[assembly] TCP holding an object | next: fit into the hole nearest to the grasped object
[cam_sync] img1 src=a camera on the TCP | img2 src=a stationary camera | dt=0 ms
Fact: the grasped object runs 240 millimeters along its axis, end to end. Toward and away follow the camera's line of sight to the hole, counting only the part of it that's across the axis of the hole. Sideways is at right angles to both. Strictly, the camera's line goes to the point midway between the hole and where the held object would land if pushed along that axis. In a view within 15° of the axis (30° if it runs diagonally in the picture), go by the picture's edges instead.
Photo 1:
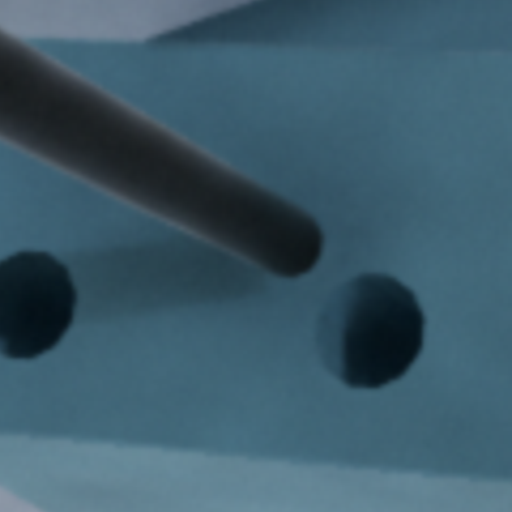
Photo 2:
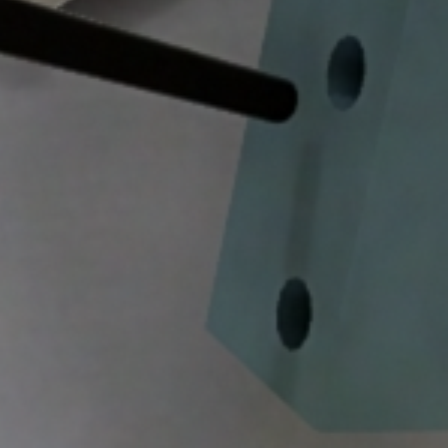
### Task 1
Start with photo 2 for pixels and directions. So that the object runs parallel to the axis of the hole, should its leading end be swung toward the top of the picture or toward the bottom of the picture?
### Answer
up
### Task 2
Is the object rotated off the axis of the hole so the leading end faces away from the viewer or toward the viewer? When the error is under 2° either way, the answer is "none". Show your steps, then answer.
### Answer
If it were straight, the object would be seen about 62° from end-on
It's seen about 53° from end-on
Its back end leans 62 - 53 = 9° toward the viewer, so its leading end points away from the viewer
=> away
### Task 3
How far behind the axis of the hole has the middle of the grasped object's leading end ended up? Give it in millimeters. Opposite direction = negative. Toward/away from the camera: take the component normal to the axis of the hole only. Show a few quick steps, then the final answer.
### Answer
Photo 2: leading end at (288, 103), hole at (345, 73)
Photo 1: leading end at (292, 243), hole at (369, 330)
Let g be the gap along the axis, d the offset away from photo 2's camera, and s the offset downward in photo 2
s ≈ 3.5 mm
In photo 2 it looks 5.1 mm out along the axis: 0.87 g + 0.5 d - 0.01 s = 5.1
In photo 1 it looks -1.7 mm across the axis (down is positive): -0.78 d + 0.63 s = -1.7
Solving: g = 3.0 mm, d = 5.0 mm
=> 5.0
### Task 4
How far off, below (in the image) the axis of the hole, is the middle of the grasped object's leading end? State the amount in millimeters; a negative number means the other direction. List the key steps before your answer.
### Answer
Leading end at (288, 103), hole at (345, 73)
Gap along the axis ≈ 3.1 mm
Pushed straight in, it lands at (315, 106)
Its miss has a component of 36.7 px toward the bottom of the picture
Scale that way ≈ 10.41 px/mm
Offset = 36.7 / 10.41 = 3.5 mm
=> 3.5
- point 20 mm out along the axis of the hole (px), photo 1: (223, 228)
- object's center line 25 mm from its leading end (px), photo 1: (159, 171)
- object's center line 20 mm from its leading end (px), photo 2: (112, 54)
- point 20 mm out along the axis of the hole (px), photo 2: (150, 47)
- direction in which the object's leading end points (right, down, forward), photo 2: [0.73, 0.18, 0.66]
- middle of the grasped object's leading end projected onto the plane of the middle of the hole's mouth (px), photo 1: (313, 259)
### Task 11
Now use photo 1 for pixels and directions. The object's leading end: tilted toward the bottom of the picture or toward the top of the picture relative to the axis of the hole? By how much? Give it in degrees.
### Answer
3° up
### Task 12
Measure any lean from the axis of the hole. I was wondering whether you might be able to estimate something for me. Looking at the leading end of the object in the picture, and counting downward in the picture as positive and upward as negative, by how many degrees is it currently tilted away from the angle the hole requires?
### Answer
-3°
